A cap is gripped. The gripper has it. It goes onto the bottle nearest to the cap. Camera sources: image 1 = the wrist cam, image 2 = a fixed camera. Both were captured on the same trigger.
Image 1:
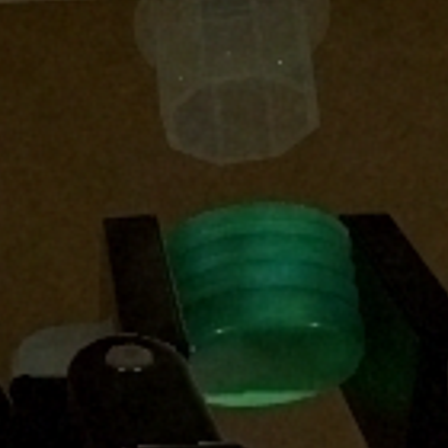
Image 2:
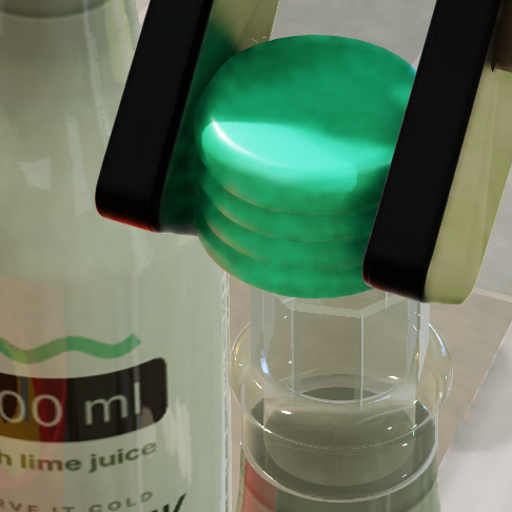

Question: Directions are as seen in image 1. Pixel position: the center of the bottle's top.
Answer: [240, 119]
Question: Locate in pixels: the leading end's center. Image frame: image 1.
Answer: [249, 250]
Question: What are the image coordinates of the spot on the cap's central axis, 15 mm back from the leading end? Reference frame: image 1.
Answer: [261, 357]
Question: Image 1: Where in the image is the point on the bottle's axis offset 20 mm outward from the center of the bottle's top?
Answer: [253, 256]
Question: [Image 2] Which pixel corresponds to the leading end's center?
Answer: [314, 225]
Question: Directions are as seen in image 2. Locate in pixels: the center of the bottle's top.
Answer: [340, 261]
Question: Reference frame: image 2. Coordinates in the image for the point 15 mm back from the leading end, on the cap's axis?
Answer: [316, 115]
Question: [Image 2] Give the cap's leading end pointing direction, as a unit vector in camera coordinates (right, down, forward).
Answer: [0.02, 0.74, 0.67]
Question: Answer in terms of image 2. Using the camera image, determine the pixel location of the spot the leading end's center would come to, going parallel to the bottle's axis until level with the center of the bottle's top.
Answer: [314, 318]
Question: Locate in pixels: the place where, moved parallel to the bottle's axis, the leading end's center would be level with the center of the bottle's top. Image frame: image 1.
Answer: [240, 166]
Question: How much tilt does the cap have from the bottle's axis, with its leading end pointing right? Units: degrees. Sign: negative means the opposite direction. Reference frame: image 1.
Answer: -1.1
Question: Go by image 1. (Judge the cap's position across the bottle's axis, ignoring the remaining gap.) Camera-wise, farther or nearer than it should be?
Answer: Farther
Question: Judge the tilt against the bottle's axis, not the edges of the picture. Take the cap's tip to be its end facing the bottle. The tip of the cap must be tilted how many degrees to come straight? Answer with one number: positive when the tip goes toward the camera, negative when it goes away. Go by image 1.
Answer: -2.0°
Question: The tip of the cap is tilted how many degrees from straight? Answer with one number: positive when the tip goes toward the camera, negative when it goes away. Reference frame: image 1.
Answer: +2.0°
